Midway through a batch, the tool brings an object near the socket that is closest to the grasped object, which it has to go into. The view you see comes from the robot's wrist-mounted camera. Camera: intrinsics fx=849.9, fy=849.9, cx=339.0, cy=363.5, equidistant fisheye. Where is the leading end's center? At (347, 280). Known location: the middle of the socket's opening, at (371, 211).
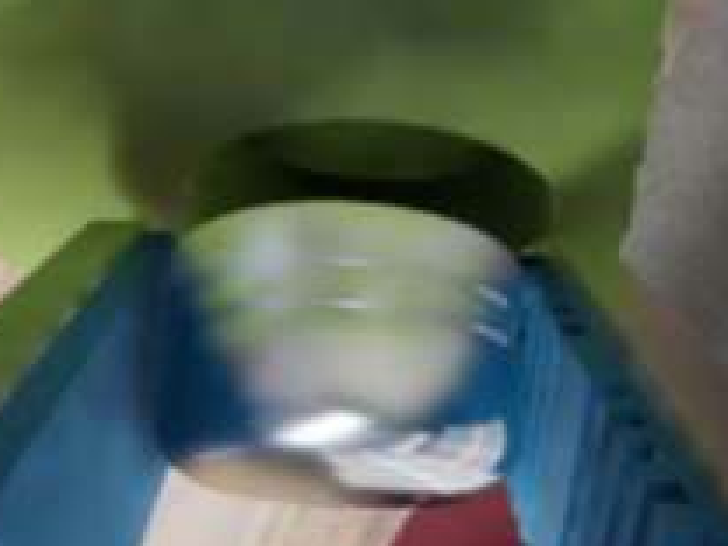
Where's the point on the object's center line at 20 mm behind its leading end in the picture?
(335, 489)
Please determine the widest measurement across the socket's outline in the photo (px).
372 px
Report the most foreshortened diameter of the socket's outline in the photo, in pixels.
151 px
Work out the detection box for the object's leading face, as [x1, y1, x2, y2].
[171, 201, 523, 334]
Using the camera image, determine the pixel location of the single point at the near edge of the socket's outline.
(379, 120)
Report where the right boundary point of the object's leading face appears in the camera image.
(520, 290)
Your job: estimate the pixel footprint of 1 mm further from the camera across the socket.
3.8
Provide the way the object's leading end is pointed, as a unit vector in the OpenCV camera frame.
[0.05, -0.96, 0.27]
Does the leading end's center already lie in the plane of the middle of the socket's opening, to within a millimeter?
no
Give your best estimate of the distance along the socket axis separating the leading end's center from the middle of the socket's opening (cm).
0.9 cm
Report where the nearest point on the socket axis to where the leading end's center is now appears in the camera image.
(366, 292)
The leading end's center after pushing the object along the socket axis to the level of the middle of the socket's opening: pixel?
(352, 196)
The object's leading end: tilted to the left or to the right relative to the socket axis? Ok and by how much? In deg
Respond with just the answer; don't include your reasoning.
left, 1.0°
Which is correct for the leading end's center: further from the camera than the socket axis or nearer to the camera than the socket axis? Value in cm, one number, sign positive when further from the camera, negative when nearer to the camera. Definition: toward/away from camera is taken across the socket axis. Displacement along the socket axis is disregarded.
-0.3
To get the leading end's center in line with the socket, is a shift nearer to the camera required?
no
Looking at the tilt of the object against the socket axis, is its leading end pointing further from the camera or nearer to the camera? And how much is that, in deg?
further, 2.9°
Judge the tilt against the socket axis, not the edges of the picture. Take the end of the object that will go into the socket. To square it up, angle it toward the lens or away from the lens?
Toward the lens
